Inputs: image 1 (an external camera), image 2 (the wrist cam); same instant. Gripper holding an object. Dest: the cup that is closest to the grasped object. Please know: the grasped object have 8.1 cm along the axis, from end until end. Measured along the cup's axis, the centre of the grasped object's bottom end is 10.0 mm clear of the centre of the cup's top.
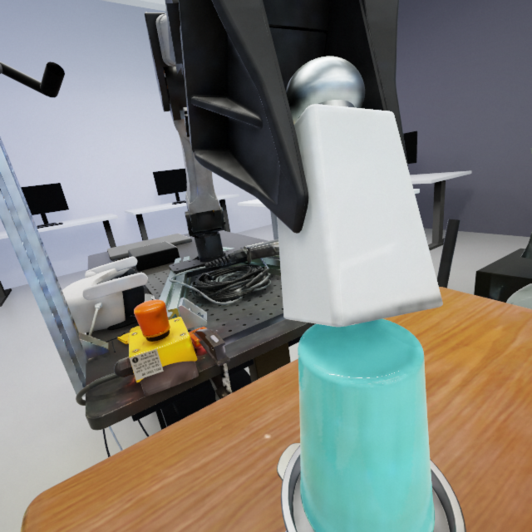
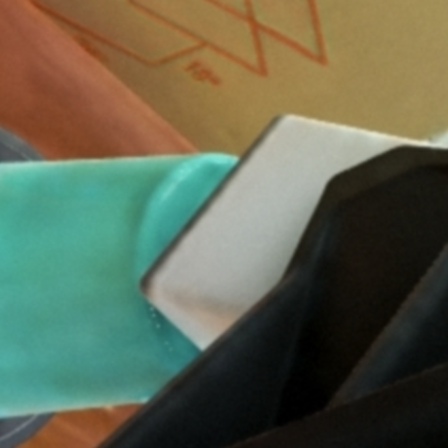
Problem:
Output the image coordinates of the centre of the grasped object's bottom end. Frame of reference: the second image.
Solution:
(280, 269)

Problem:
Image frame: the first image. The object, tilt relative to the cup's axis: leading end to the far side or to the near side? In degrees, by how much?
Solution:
21° to the near side

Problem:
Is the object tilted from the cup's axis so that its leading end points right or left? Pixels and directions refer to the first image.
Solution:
Right

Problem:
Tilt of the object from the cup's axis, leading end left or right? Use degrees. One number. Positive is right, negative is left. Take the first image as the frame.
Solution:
6

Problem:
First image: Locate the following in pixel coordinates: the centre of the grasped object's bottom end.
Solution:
(355, 313)

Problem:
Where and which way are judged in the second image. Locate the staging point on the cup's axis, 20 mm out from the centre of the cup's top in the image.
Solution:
(331, 264)

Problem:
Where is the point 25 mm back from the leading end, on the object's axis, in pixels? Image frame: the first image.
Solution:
(343, 234)

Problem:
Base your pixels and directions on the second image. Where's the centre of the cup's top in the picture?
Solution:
(231, 272)

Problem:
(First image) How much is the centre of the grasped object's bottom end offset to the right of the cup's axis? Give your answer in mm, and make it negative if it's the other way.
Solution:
0

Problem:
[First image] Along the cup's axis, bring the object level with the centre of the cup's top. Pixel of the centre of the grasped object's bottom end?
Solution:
(356, 341)

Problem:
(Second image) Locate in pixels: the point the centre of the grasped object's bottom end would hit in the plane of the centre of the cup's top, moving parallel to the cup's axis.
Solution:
(231, 272)

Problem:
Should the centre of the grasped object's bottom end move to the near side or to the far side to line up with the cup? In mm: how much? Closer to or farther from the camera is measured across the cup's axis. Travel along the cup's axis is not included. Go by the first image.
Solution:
0 mm

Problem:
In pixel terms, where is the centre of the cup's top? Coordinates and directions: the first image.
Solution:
(356, 341)
